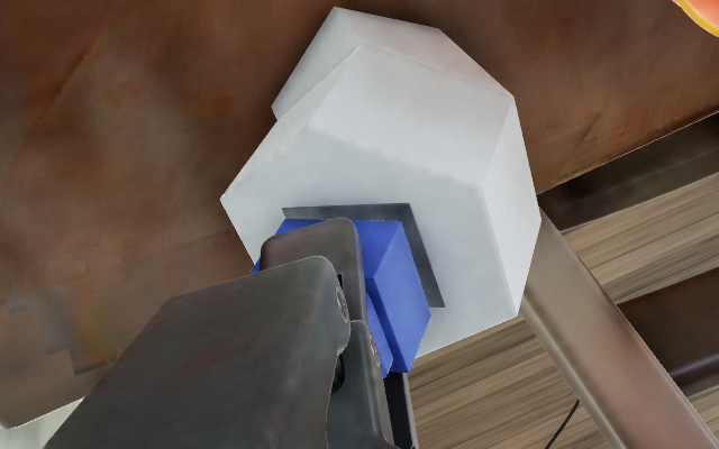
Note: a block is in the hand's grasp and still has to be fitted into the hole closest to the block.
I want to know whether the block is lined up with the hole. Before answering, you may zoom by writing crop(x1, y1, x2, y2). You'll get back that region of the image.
crop(250, 50, 530, 330)
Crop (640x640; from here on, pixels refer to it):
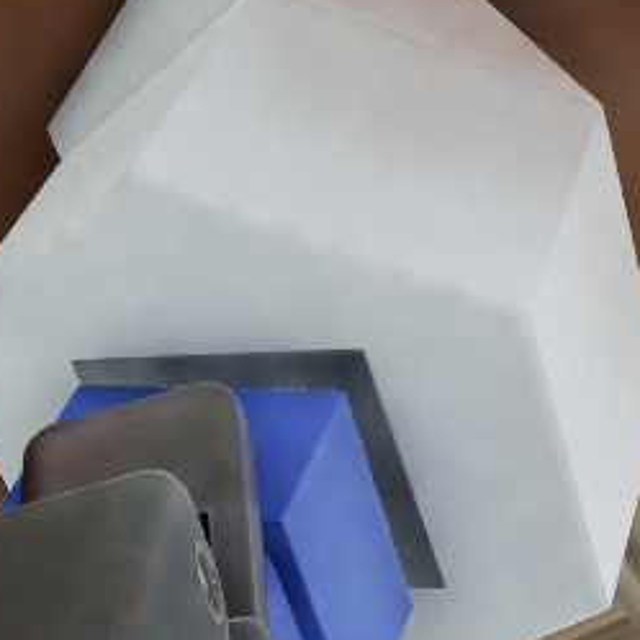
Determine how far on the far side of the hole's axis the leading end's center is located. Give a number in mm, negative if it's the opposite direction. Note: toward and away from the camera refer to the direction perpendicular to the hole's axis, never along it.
2
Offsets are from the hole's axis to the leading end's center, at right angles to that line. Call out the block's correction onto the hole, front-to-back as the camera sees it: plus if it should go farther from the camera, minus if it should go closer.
-2 mm
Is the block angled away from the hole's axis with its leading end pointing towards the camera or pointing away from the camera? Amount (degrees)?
towards, 1 deg
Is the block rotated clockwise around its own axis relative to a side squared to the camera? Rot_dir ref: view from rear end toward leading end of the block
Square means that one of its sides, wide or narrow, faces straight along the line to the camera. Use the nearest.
no
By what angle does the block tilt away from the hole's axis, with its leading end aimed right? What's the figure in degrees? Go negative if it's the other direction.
1
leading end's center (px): (248, 495)
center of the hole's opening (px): (260, 475)
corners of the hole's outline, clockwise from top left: (69, 359), (362, 348), (446, 588), (175, 580)
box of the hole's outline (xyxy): [69, 348, 446, 588]
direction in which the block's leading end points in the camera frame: [0.36, -0.65, 0.67]
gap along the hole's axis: 2 mm
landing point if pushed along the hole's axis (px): (254, 483)
